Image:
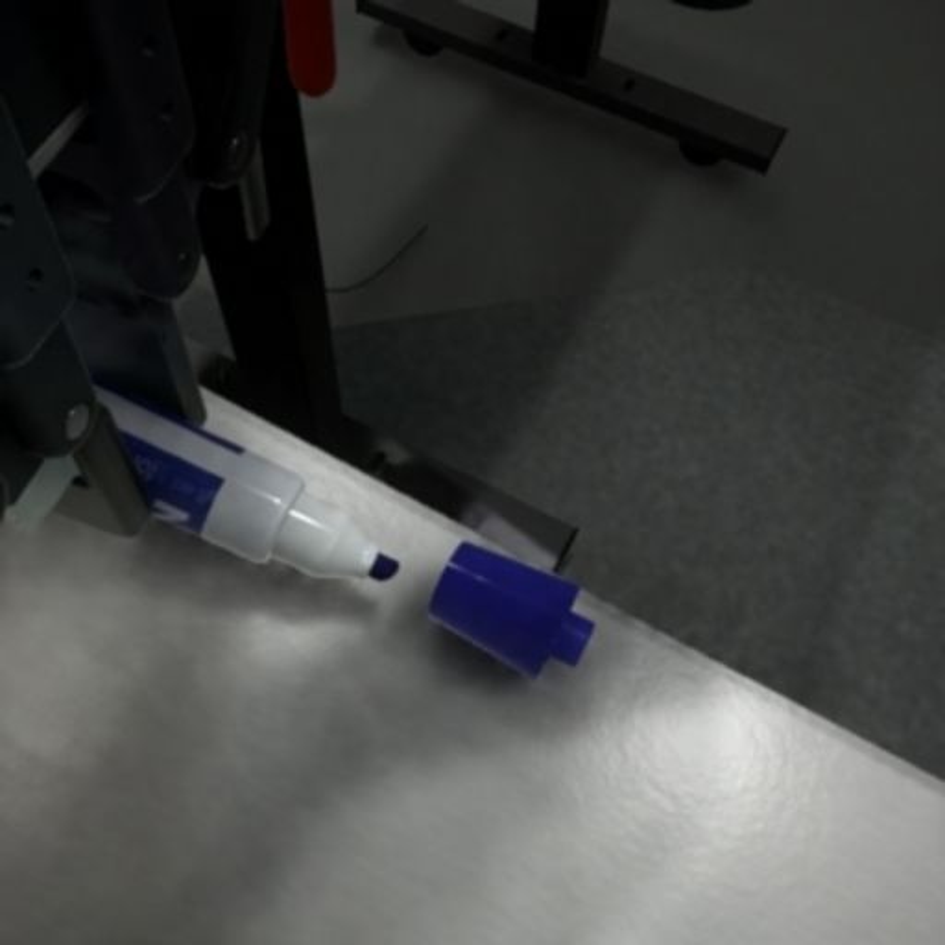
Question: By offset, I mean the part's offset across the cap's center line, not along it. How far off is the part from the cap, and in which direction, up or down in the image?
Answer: 3 mm down
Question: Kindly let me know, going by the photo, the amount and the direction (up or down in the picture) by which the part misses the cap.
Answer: Down, 3 mm
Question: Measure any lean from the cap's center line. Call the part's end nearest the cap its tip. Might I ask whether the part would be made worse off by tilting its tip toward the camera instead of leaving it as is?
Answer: No
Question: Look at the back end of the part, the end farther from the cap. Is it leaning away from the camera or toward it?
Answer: Toward it
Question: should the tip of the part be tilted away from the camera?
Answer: no
